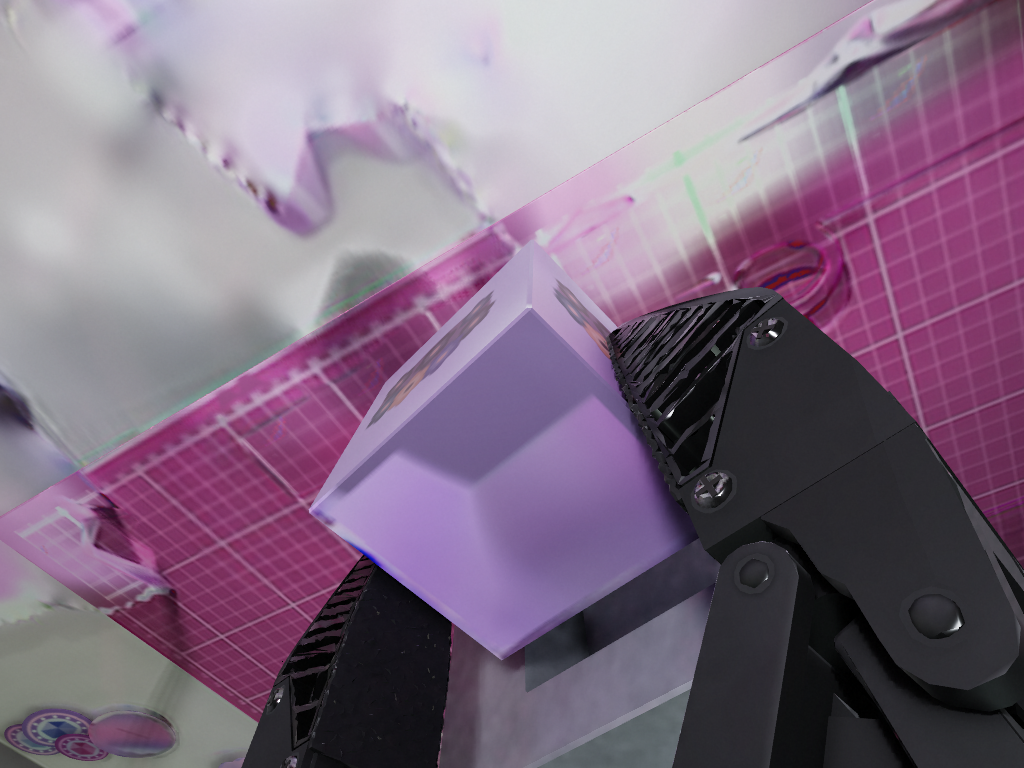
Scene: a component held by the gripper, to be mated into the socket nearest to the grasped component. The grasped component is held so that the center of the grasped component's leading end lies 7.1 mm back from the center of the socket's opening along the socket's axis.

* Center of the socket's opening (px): (615, 517)
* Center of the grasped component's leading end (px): (596, 505)
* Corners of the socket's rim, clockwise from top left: (521, 503), (686, 379), (783, 542), (525, 693)
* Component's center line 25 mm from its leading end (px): (534, 449)
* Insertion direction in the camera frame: [0.71, 0.62, 0.34]
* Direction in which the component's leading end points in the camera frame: [0.70, 0.66, 0.28]
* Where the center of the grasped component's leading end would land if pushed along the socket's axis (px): (613, 519)
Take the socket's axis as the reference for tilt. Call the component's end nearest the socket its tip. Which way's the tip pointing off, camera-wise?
Toward the camera.
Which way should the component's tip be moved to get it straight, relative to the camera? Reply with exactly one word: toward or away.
away
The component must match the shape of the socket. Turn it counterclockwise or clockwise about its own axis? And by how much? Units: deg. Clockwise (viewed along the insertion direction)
1° clockwise
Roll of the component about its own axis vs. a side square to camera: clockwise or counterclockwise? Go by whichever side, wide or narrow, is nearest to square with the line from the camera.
Clockwise
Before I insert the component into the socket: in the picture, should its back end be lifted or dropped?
Dropped
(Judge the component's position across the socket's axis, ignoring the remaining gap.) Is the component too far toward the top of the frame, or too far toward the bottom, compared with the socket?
Too far toward the bottom
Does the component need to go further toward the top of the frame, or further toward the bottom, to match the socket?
Further toward the top
